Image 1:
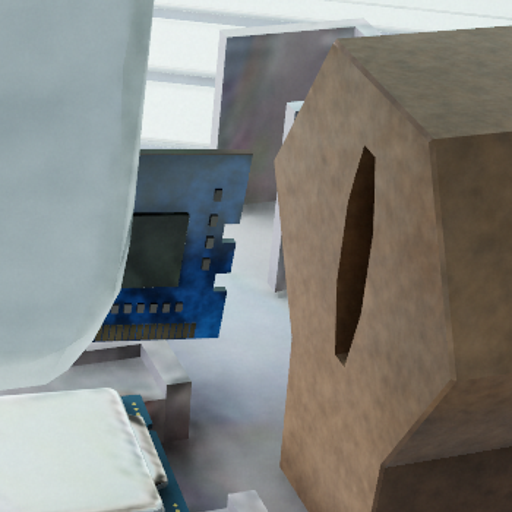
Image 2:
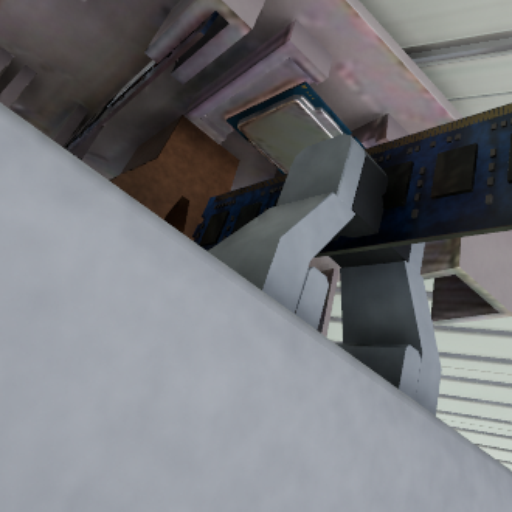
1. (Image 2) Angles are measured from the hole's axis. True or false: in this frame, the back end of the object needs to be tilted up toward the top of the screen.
True
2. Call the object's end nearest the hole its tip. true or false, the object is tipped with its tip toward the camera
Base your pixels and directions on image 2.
false
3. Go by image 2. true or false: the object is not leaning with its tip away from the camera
false
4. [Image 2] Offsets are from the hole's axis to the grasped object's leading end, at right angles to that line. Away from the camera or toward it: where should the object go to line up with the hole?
Away from it
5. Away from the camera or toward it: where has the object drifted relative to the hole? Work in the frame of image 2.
Toward it
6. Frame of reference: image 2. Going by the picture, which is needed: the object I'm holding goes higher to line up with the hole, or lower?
higher
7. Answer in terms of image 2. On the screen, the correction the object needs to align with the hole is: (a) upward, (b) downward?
(a) upward
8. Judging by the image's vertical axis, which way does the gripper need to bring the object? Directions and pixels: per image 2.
Up
